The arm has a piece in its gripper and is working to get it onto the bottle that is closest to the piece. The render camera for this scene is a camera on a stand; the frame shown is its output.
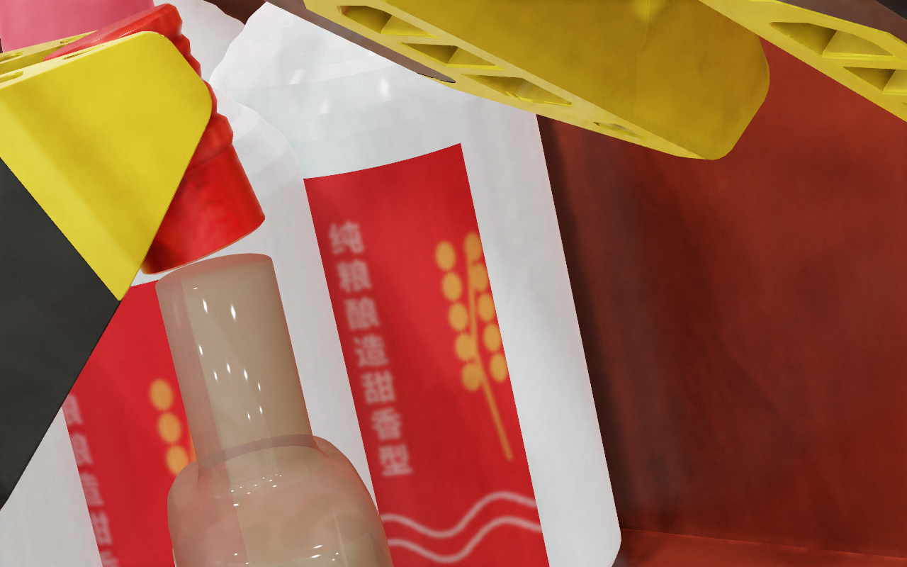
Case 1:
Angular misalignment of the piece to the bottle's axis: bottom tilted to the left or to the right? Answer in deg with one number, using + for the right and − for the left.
11
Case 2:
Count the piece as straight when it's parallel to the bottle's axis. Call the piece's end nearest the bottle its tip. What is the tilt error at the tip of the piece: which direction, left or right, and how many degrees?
Right, 11°
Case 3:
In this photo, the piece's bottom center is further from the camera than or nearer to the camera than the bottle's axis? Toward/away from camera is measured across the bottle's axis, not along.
Further
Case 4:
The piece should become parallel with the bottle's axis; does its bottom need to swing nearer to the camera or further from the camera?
Further
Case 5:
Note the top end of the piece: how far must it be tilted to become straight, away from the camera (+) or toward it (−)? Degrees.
-7°
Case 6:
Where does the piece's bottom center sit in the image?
[205, 248]
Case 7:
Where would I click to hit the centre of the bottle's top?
[213, 273]
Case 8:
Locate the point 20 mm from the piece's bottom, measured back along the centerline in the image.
[151, 129]
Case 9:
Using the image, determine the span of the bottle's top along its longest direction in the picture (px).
120
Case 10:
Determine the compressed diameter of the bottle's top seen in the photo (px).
31
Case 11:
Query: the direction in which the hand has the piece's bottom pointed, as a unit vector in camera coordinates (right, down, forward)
[0.40, 0.90, 0.18]
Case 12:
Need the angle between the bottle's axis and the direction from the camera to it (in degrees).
75
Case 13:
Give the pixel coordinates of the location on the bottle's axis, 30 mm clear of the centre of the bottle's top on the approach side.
[169, 86]
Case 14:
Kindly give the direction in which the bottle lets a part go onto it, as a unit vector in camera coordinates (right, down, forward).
[0.20, 0.94, 0.28]
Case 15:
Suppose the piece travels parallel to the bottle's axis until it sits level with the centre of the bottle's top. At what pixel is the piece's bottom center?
[210, 270]
